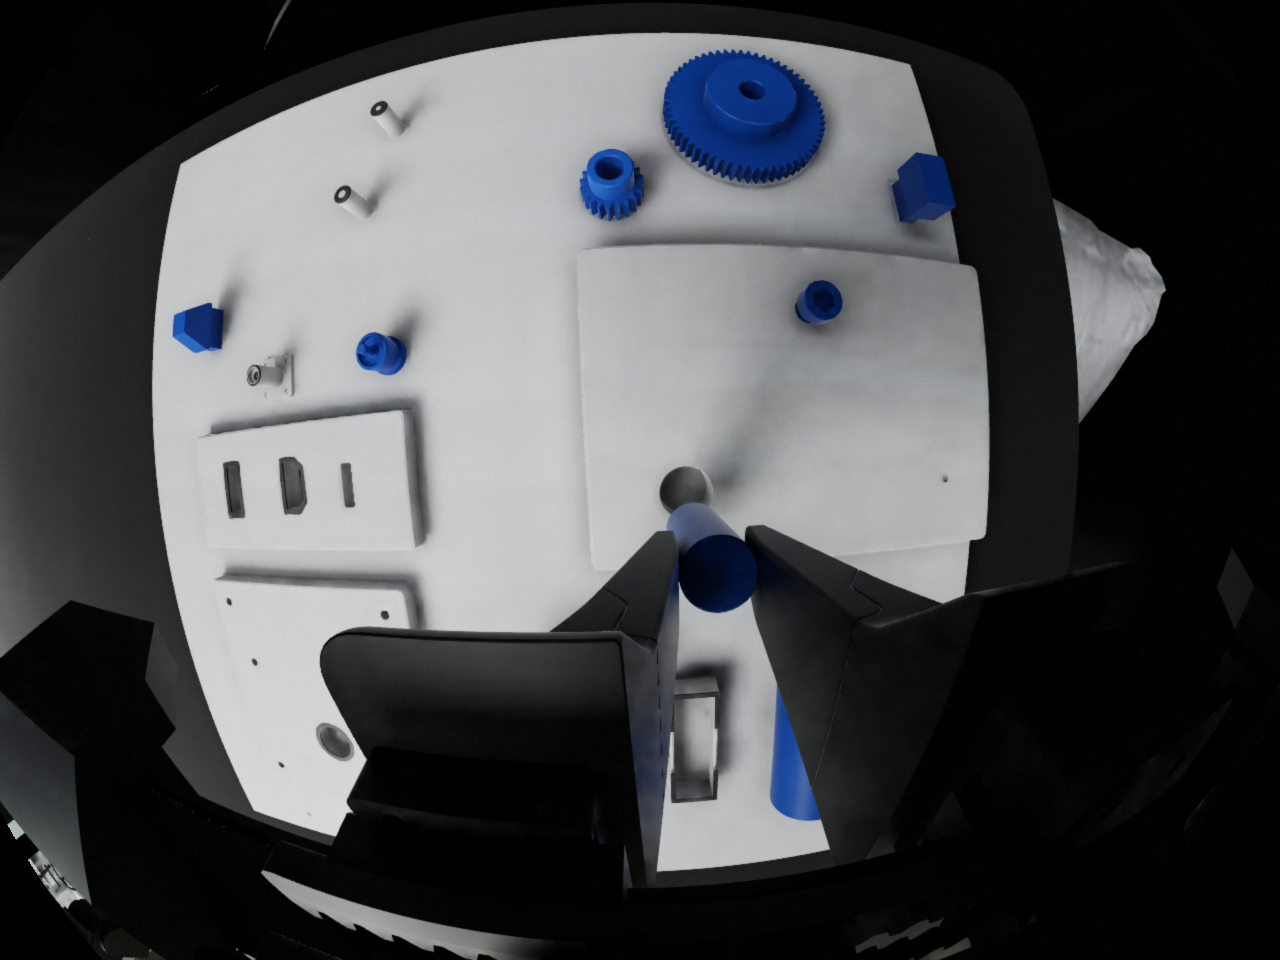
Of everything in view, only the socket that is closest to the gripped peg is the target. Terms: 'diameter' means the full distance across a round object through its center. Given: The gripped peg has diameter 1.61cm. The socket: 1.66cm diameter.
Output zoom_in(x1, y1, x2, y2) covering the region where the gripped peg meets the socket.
zoom_in(580, 450, 760, 630)
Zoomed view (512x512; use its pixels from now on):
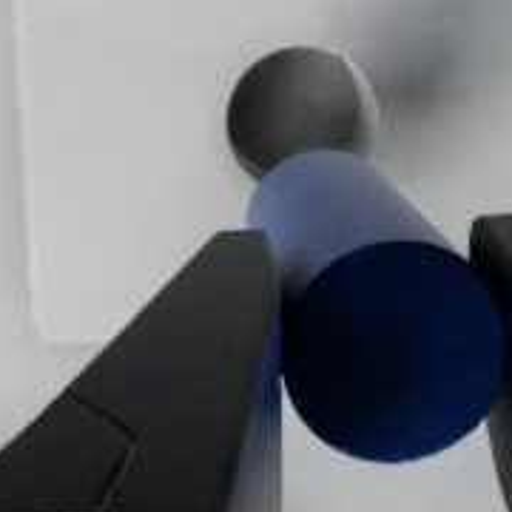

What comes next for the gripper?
Shift the gripped peg 0.9 mm to the left and 9.1 mm toward the top of the picture. Then push it straight in.
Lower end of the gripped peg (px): [322, 226]
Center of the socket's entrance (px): [302, 121]
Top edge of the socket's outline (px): [303, 45]
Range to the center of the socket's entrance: 15.8 cm
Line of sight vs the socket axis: 10°
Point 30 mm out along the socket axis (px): [334, 165]
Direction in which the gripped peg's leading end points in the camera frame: [0.00, -0.08, 1.00]
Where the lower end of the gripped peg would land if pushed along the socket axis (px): [309, 201]
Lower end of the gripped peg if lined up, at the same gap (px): [315, 139]
